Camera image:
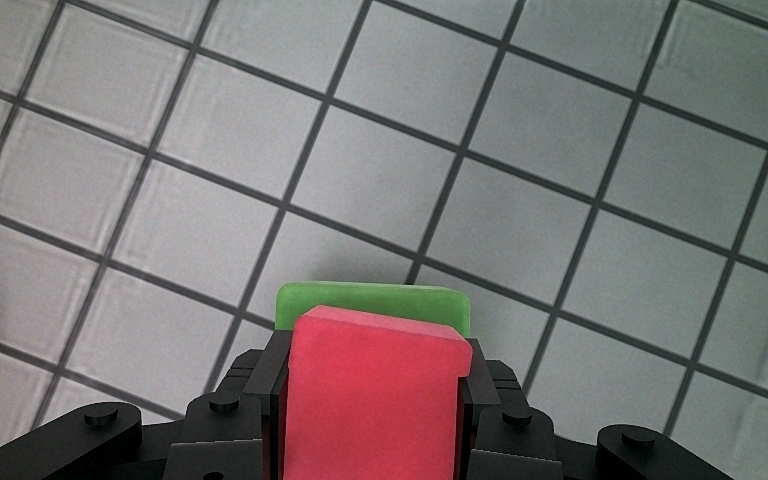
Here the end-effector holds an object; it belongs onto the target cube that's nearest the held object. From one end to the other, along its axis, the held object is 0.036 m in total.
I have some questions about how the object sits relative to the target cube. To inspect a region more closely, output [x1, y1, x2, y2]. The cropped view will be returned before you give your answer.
[220, 120, 580, 480]
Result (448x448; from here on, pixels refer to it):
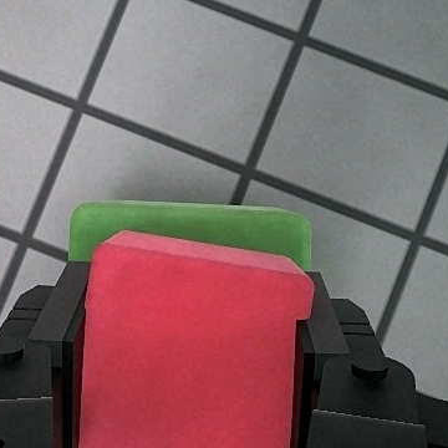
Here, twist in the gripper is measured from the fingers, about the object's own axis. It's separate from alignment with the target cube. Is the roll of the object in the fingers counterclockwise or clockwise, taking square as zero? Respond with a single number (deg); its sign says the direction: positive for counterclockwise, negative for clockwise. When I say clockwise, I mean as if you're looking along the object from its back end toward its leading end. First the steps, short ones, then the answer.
Across its leading end, its midline runs from [103, 318] to [278, 347]
Square in the fingers, that would run from [102, 329] to [280, 336]
So it's rolled about 7° clockwise
So: -7
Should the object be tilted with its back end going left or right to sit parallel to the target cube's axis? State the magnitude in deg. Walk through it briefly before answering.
Leading end at [191, 333]
30 mm back along its center line: [187, 366]
If it were straight, that would be at [188, 364]
The difference has a component of 0.5 px left
At about 6.16 px/mm, that's 0.5 / 6.16 = 0.1 mm
Its back end leans asin(0.1 / 30) = 0° that way
So: 0°
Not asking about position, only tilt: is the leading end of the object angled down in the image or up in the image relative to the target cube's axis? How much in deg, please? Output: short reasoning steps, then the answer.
Leading end at [191, 333]
30 mm back along its center line: [187, 366]
If it were straight, that would be at [188, 364]
The difference has a component of 2.2 px down in the image
At about 6.23 px/mm, that's 2.2 / 6.23 = 0.4 mm
Its back end leans asin(0.4 / 30) = 1° that way, so its leading end points up in the image
So: Up, 1°
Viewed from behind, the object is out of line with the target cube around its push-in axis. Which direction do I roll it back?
Counterclockwise
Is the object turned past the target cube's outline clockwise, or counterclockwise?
clockwise
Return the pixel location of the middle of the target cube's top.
[185, 328]
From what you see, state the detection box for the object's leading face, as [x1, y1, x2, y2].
[88, 228, 293, 438]
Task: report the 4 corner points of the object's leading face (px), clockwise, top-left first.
[118, 228], [293, 257], [264, 438], [88, 409]
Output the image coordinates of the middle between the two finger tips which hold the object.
[191, 329]
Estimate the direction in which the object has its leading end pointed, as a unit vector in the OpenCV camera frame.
[0.00, 0.03, 1.00]
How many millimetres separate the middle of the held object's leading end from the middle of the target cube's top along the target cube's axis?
Hard to tell from nearly end-on: roughly 0 to 10 mm. A look from the side would settle it.
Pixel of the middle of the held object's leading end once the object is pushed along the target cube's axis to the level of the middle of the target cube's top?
[191, 330]
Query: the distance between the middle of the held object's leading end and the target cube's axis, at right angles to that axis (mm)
1.2 mm
